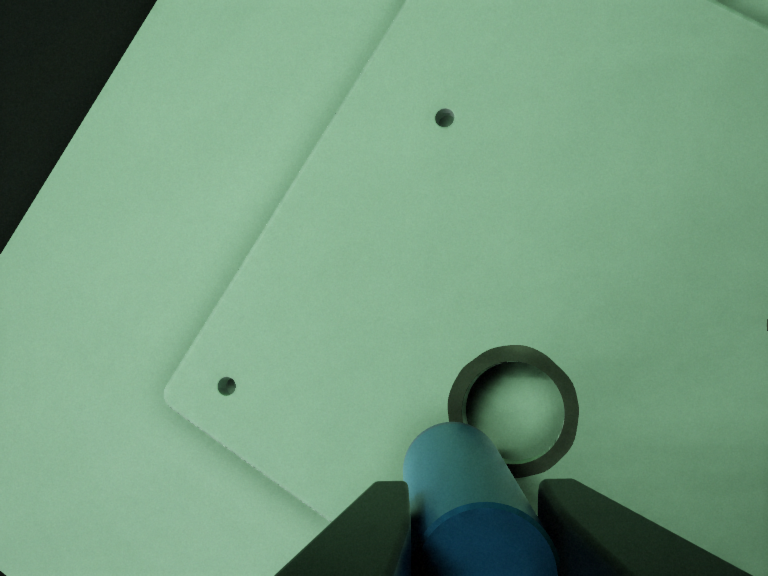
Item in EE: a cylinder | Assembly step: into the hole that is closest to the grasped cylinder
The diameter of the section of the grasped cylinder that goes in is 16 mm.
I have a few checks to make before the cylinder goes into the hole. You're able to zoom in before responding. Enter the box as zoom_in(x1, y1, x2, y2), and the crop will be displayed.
zoom_in(270, 186, 660, 576)
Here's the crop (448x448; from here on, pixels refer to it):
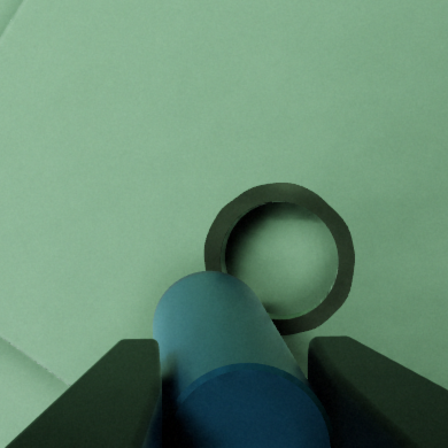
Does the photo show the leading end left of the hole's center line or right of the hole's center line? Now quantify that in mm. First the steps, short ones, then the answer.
Leading end at [209, 326], hole at [278, 260]
Gap along the axis ≈ 5.7 mm
Pushed straight in, it lands at [213, 322]
Its miss has a component of 65.3 px left
Scale that way ≈ 6.87 px/mm
Offset = 65.3 / 6.87 = 9.5 mm
Answer: Left, 9.5 mm
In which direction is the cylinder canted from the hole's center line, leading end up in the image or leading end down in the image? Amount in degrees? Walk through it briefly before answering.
Leading end at [209, 326]
30 mm back along its center line: [228, 387]
If it were straight, that would be at [178, 355]
The difference has a component of 31.7 px down in the image
At about 9.18 px/mm, that's 31.7 / 9.18 = 3.5 mm
Its rear end leans asin(3.5 / 30) = 7° that way, so its leading end points up in the image
Answer: Up, 7 deg
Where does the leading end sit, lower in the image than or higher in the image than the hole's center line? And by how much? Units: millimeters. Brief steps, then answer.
Leading end at [209, 326], hole at [278, 260]
Gap along the axis ≈ 5.7 mm
Pushed straight in, it lands at [213, 322]
Its miss has a component of 63.2 px down in the image
Scale that way ≈ 6.93 px/mm
Offset = 63.2 / 6.93 = 9.1 mm
Answer: Lower, 9.1 mm
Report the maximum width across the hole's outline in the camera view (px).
121 px
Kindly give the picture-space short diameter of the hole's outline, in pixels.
116 px
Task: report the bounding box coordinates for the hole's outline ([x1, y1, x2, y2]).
[219, 201, 338, 319]
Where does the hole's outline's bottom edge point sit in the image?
[279, 320]
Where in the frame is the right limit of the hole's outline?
[338, 260]
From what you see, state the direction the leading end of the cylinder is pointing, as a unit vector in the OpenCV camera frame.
[0.01, -0.01, 1.00]
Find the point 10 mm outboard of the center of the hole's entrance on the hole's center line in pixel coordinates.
[274, 263]
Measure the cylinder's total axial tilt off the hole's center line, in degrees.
12 deg
